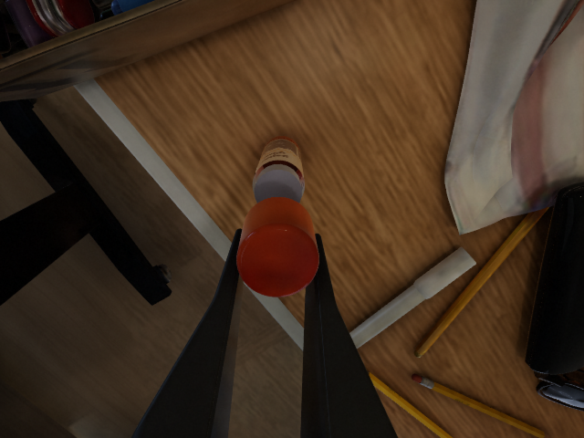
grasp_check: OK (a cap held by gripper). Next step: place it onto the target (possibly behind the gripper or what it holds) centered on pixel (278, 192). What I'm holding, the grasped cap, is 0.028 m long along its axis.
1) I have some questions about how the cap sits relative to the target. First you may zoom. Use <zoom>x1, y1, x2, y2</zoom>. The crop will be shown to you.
<zoom>190, 140, 350, 300</zoom>
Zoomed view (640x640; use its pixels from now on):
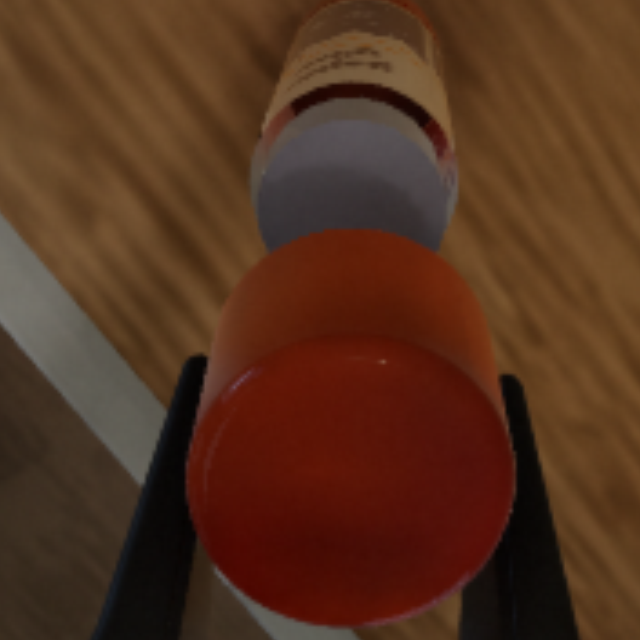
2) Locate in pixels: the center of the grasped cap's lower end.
(352, 359)
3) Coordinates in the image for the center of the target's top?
(352, 212)
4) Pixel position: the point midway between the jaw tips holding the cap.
(365, 396)
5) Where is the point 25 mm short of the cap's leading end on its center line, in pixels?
(358, 481)
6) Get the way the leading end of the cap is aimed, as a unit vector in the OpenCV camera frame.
[-0.05, -0.37, 0.93]
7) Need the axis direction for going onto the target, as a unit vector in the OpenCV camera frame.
[-0.03, -0.36, 0.93]
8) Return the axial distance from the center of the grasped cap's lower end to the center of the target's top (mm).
31.6 mm
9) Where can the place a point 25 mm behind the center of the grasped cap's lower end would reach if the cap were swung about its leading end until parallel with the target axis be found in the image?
(350, 480)
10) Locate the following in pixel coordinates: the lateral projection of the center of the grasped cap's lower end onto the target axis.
(350, 311)
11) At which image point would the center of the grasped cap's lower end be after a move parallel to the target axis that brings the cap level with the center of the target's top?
(354, 253)
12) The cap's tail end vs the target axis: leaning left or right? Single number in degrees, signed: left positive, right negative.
-1.4
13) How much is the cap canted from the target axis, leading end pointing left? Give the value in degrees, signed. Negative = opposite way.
1.4
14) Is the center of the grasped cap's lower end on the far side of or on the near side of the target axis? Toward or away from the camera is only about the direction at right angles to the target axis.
far side
